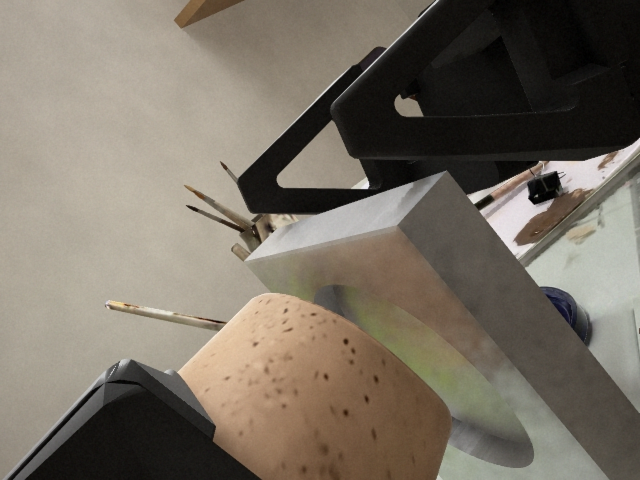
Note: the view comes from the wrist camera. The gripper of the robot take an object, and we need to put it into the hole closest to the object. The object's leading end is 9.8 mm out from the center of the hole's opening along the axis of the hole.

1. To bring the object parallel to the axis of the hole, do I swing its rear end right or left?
Left
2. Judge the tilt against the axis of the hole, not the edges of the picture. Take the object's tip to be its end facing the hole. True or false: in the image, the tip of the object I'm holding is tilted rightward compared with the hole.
False
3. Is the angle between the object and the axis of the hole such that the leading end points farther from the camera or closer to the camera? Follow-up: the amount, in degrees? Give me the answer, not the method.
Farther, 1.0°
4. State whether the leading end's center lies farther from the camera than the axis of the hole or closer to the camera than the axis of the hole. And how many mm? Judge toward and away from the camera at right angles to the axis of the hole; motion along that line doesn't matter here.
Farther, 3 mm
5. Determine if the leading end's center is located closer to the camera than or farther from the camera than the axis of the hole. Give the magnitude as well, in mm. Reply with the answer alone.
Farther, 3 mm
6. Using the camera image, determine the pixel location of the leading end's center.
[347, 362]
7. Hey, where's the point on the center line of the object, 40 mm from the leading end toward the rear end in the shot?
[280, 468]
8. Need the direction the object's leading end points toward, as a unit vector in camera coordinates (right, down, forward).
[0.53, -0.74, 0.41]
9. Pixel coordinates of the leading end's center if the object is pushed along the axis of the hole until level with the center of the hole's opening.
[365, 340]
